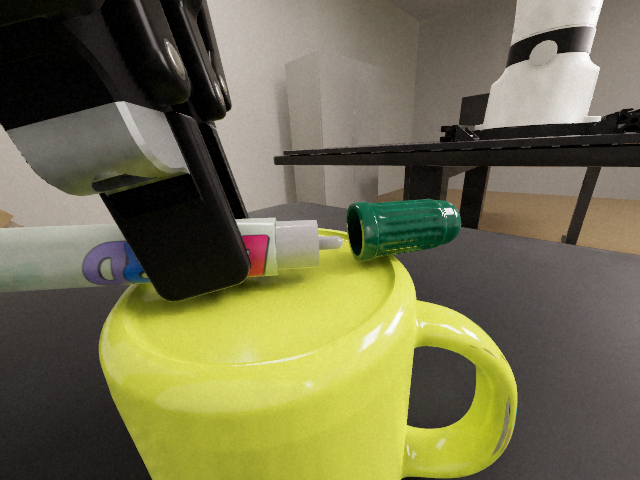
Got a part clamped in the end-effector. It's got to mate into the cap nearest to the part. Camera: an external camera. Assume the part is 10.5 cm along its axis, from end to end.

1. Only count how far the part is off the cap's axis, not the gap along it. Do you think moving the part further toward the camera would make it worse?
Yes
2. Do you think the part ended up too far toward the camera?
Yes
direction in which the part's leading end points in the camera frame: [0.99, -0.05, 0.10]
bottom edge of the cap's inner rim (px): (357, 255)
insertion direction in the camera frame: [0.98, -0.11, 0.14]
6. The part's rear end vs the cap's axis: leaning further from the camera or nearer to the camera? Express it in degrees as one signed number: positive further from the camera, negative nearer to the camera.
2
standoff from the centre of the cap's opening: 5.4 mm
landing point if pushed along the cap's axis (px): (360, 240)
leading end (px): (342, 242)
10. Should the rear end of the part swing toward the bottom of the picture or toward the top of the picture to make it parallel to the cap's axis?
down
